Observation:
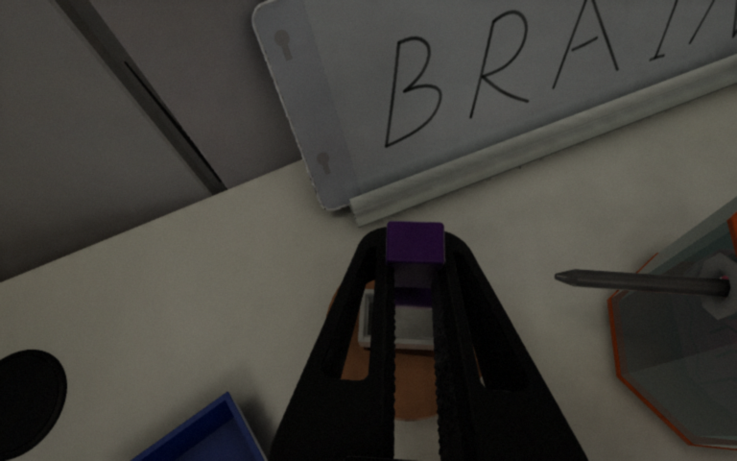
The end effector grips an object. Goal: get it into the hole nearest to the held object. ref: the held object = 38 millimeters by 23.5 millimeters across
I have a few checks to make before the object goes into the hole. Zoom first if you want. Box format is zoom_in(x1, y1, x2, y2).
zoom_in(260, 180, 530, 450)
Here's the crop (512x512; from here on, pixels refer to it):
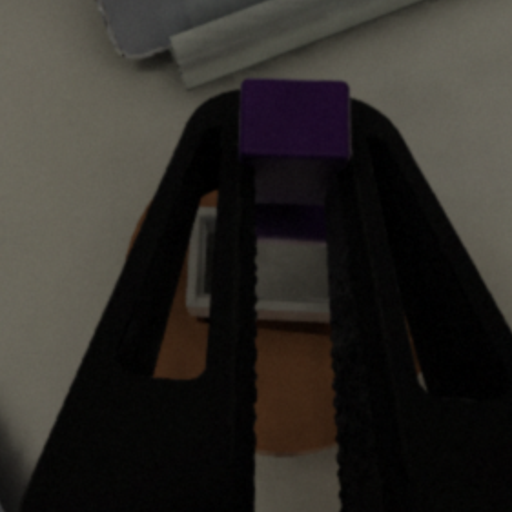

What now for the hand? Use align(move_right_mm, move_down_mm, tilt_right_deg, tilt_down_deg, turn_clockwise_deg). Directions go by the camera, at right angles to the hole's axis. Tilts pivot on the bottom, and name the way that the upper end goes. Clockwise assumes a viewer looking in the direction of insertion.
align(1.9, 0.7, -2, -3, 4)

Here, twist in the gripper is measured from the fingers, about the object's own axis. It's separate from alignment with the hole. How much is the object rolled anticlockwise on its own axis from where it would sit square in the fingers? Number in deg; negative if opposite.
1

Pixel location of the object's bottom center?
[270, 271]

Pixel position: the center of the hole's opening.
[278, 280]

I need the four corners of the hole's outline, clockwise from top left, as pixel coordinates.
[207, 226], [358, 240], [354, 338], [196, 321]

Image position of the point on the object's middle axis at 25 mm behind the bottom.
[273, 250]

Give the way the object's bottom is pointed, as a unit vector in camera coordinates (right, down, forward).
[0.04, 0.38, 0.92]

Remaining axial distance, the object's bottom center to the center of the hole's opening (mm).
Hard to tell when looking along the axis: roughly 0 to 18 mm. A side view would settle it.

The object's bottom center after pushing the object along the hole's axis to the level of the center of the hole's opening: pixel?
[270, 278]

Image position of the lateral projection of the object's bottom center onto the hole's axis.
[278, 274]

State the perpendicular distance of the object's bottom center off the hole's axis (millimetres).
2

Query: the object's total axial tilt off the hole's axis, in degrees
3
